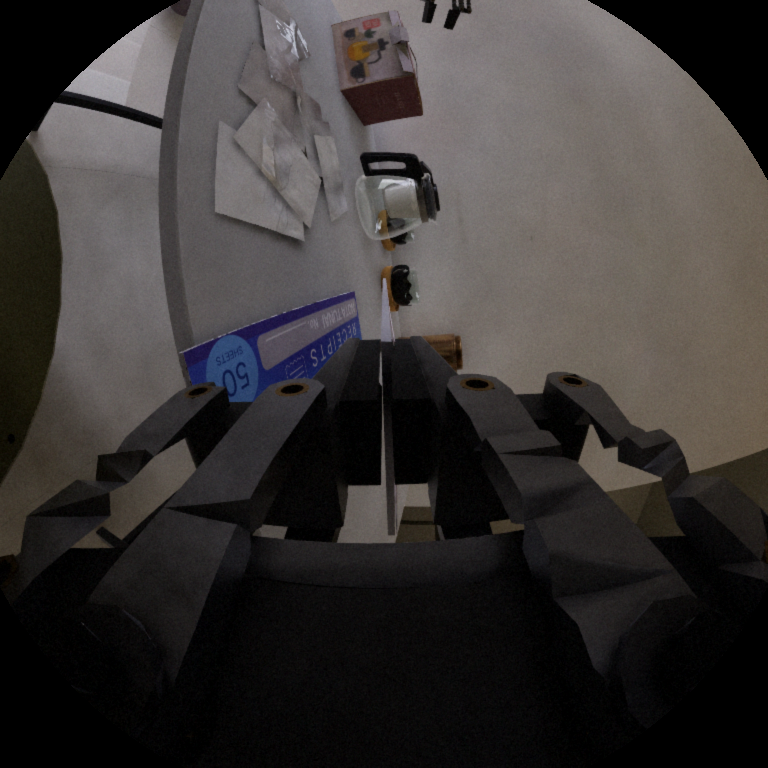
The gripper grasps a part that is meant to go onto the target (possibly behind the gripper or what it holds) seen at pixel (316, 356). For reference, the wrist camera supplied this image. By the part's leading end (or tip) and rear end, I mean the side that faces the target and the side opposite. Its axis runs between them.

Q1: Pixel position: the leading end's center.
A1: (384, 348)
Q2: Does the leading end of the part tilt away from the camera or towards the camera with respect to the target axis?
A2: towards
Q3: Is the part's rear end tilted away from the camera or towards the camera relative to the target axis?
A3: away
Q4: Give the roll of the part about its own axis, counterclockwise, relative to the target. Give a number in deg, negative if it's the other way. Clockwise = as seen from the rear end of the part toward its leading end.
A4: 2.6
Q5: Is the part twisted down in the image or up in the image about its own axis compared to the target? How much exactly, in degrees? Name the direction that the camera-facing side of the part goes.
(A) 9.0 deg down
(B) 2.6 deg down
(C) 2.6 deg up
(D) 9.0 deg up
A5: B
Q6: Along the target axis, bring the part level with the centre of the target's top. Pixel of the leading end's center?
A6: (312, 354)
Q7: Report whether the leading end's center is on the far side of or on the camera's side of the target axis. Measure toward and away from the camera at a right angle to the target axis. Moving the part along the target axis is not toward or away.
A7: camera's side
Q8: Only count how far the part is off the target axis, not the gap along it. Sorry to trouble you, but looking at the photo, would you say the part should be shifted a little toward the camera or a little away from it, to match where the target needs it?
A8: away
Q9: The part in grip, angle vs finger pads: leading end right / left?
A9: left
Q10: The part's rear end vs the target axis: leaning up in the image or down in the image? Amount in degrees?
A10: 3.1 deg down
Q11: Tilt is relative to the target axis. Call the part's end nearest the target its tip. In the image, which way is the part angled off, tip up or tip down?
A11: Tip up
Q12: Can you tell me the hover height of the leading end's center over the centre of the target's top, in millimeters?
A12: 64.1
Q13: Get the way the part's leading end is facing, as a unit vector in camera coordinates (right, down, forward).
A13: [-1.00, 0.03, 0.01]
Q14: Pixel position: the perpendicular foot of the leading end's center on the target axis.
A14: (386, 350)
